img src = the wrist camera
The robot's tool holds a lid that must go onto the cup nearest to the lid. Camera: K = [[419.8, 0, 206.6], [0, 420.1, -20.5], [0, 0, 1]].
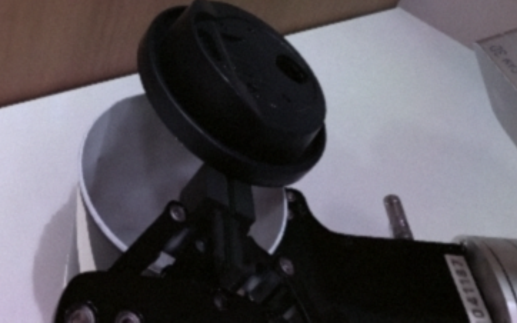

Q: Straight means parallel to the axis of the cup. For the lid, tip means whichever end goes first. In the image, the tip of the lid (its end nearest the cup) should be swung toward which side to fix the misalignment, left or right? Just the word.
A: right

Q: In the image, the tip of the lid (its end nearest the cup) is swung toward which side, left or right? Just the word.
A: left

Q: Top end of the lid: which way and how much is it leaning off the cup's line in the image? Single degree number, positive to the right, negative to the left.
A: 12°

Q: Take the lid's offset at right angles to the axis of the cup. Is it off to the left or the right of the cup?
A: right

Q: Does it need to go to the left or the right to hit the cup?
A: left

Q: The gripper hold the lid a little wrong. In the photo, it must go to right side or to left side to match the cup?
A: Left side

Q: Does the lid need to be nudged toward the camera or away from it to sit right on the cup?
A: Toward it

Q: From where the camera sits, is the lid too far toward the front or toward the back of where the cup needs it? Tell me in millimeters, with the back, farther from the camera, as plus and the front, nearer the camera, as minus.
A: +23.3 mm
